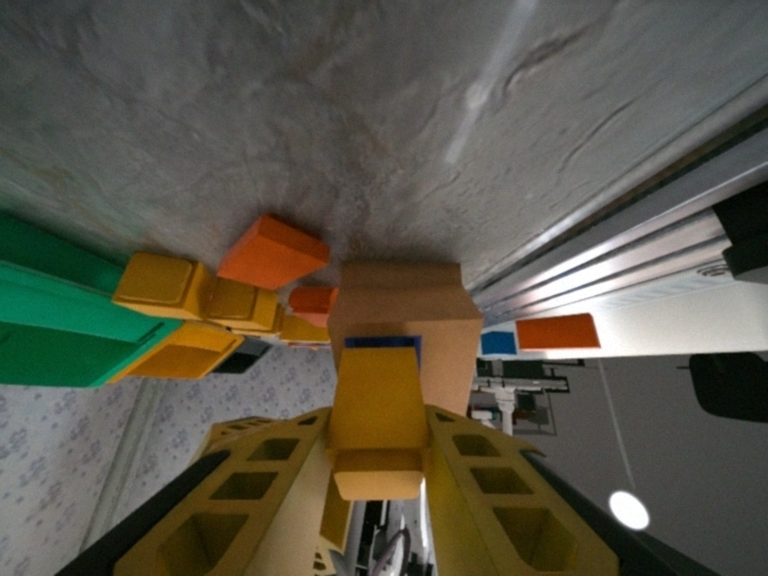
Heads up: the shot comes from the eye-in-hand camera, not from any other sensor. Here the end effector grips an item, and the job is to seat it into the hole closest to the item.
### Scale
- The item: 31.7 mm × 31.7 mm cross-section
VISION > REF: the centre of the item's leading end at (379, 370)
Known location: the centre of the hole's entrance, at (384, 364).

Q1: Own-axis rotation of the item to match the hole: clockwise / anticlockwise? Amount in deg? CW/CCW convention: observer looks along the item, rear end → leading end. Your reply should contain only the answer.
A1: Anticlockwise, 2°
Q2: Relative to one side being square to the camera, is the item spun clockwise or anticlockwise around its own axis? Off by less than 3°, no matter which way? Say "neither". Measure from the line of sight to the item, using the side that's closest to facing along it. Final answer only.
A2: neither
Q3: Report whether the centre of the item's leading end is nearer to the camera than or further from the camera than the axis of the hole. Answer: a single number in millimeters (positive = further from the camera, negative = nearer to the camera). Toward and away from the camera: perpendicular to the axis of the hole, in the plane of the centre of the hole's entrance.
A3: -0.1
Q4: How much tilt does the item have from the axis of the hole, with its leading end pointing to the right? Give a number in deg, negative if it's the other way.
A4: -1
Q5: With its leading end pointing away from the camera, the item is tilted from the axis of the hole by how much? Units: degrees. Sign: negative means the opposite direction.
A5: -6
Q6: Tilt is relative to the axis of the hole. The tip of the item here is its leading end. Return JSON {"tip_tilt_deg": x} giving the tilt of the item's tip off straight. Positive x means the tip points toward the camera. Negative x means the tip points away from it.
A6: {"tip_tilt_deg": 6}
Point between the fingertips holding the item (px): (379, 415)
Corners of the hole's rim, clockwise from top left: (347, 339), (418, 337), (417, 386), (355, 388)
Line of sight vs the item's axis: 54°
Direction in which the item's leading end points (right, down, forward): [-0.01, -0.55, 0.83]
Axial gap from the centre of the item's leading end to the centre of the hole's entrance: 3.8 mm
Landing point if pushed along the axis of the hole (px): (379, 364)
